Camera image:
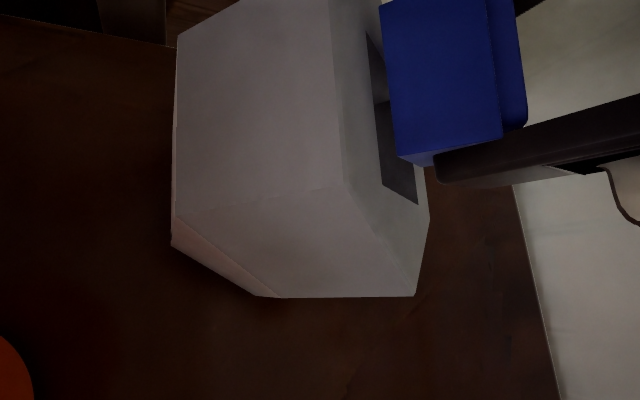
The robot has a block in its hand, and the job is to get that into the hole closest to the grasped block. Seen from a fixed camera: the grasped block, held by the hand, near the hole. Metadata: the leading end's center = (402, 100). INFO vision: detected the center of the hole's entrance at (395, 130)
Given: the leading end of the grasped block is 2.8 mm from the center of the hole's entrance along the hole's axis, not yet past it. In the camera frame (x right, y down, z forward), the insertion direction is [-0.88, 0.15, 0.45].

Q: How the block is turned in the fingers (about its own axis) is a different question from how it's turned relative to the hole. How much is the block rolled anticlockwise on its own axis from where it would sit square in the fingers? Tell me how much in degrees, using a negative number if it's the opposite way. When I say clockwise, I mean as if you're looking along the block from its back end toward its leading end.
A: 7
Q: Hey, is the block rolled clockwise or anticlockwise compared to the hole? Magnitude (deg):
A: anticlockwise, 9°
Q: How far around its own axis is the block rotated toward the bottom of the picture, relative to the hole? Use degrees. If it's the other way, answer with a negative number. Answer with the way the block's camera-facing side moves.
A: 9
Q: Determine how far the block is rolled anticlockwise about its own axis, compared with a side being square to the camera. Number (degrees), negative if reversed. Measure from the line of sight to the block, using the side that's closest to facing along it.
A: -17
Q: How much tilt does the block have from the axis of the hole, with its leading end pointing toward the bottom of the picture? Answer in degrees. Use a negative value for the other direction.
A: -2
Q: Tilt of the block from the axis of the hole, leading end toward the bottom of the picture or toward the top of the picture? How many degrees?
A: up, 2°
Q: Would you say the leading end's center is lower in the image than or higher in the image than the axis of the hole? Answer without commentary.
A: higher
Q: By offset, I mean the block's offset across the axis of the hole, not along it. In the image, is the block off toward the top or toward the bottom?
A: Top
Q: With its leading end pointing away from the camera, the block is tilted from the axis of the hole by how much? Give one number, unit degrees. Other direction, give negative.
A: -1
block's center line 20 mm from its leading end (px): (493, 77)
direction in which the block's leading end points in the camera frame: [-0.90, 0.12, 0.43]
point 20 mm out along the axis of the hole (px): (484, 108)
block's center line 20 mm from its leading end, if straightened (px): (492, 74)
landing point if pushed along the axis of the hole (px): (391, 103)
